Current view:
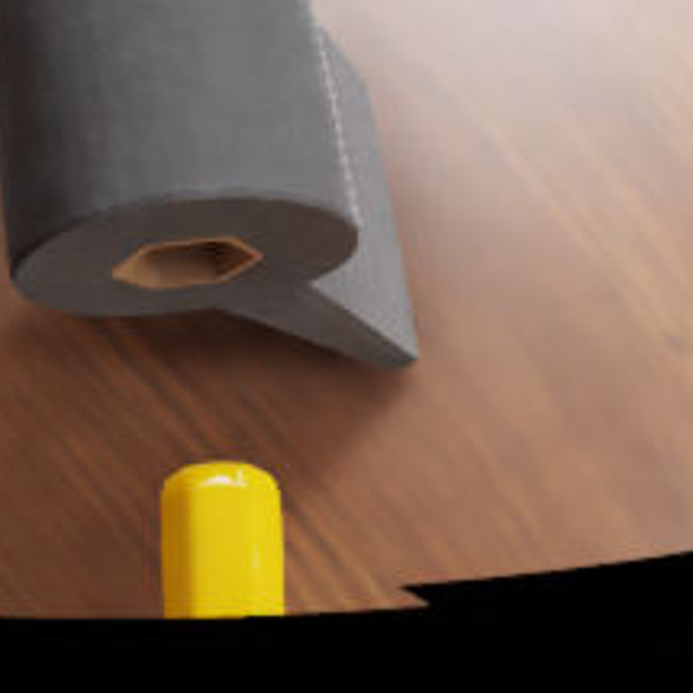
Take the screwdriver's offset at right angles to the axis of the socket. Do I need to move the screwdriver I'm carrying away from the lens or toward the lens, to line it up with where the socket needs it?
I need to move it toward the lens.
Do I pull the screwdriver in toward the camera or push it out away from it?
Pull it in toward the camera, 2.6 mm.
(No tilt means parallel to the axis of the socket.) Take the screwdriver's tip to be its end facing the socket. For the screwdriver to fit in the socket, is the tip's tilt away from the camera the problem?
Yes
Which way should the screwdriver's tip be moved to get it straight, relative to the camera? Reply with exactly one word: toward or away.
toward
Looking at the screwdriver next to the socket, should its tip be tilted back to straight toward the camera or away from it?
Its tip should be tilted back toward the camera.
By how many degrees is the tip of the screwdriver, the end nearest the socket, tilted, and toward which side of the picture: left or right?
6° to the right
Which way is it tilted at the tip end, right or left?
right
